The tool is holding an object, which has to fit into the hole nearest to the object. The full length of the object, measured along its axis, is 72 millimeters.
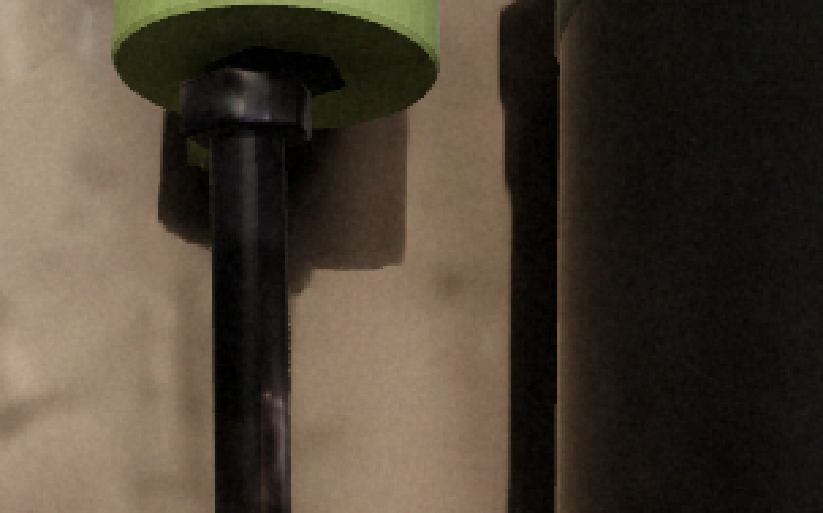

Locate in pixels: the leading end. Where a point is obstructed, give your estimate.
(246, 84)

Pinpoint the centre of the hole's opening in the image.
(275, 76)

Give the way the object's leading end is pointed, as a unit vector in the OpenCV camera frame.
[-0.02, -1.00, 0.06]

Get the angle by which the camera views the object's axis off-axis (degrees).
73°

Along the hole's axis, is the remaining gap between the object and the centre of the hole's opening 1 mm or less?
yes

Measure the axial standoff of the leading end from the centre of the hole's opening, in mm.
1.0 mm

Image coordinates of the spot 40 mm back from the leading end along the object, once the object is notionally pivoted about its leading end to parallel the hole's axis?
(228, 495)

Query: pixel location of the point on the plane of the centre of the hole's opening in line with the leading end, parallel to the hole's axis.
(247, 75)

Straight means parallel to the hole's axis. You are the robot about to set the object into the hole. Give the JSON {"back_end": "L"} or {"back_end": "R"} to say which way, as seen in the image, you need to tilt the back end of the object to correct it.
{"back_end": "L"}

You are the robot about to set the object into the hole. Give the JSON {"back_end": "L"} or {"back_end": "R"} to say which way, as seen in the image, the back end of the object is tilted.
{"back_end": "R"}

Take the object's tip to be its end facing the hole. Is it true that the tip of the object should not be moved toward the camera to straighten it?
Yes
